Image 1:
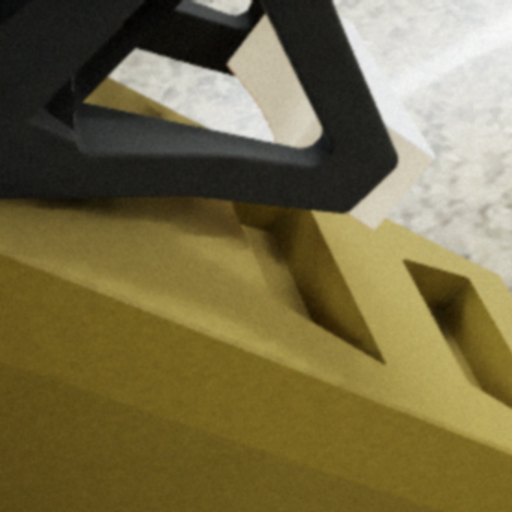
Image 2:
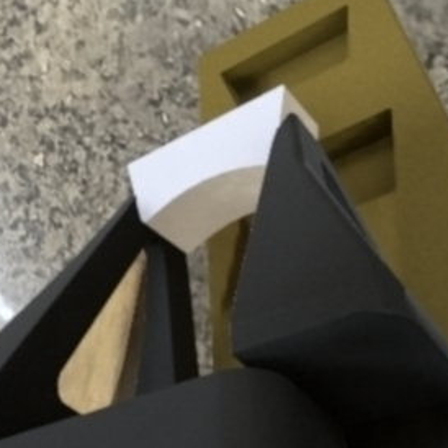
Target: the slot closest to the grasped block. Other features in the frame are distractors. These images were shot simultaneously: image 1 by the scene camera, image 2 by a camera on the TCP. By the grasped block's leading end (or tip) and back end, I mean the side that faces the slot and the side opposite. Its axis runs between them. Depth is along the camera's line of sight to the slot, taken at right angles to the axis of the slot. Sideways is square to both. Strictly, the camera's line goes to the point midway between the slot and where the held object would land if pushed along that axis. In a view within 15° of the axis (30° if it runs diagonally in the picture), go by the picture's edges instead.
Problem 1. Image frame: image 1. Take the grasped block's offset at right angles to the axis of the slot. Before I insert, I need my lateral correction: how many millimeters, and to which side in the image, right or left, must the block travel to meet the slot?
14.3 mm, right
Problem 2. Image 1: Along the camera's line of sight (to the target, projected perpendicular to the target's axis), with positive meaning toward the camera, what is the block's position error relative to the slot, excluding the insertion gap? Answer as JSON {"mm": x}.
{"mm": -7.2}
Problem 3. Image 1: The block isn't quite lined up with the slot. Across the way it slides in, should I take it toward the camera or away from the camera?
toward
